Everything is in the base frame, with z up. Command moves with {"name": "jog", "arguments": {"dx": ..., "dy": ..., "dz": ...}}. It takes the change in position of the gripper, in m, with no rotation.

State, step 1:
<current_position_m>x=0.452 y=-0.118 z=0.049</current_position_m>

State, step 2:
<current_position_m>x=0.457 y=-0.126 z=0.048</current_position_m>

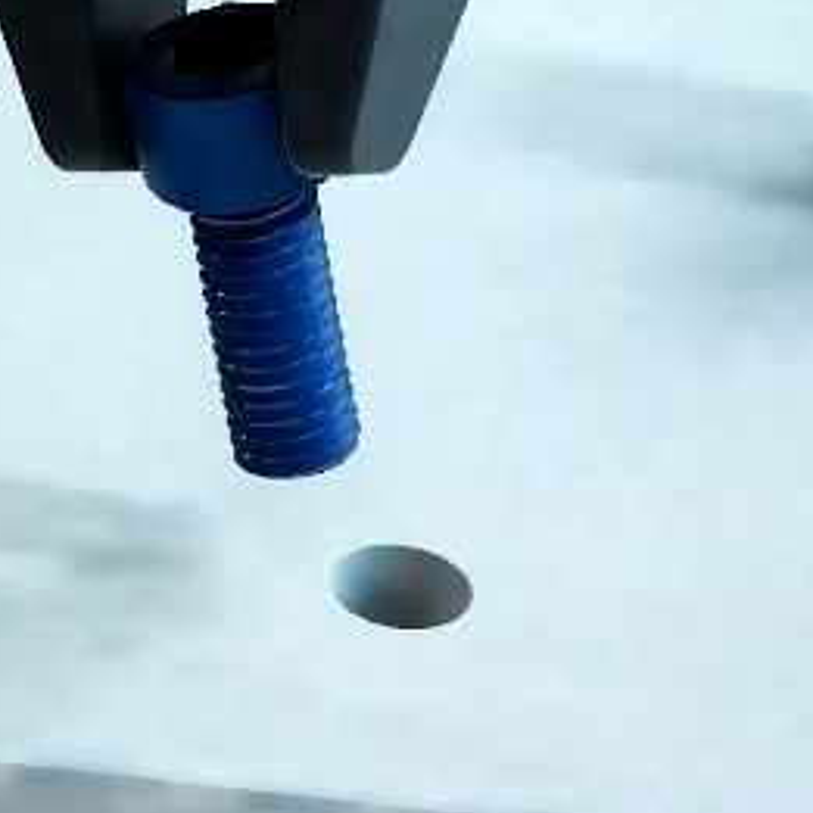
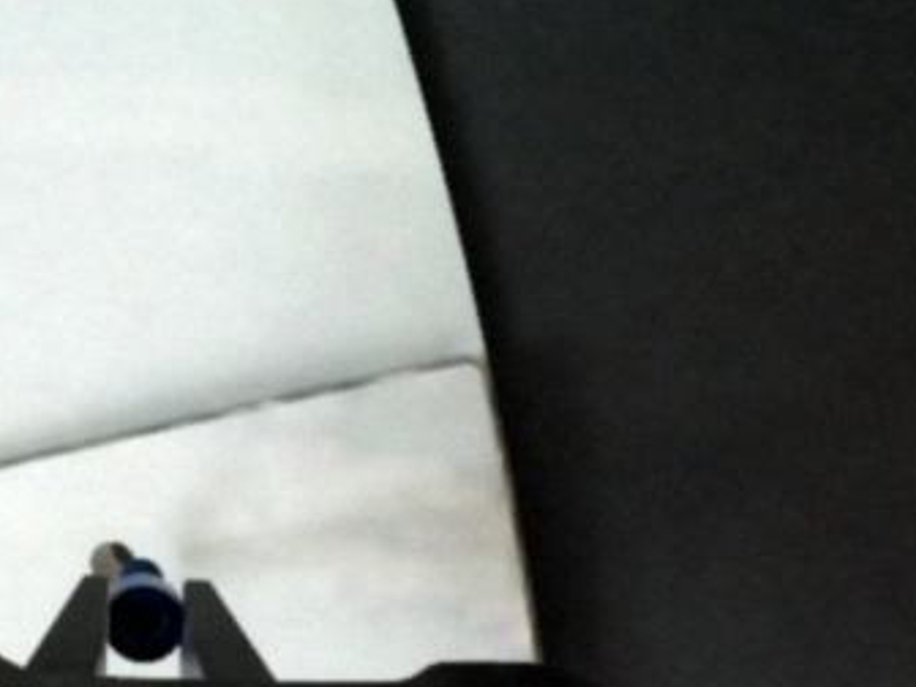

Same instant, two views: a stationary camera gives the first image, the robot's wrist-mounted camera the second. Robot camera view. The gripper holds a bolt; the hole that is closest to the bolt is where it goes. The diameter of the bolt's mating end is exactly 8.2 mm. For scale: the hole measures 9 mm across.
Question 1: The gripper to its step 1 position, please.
{"name": "jog", "arguments": {"dx": -0.005, "dy": 0.008, "dz": 0.001}}
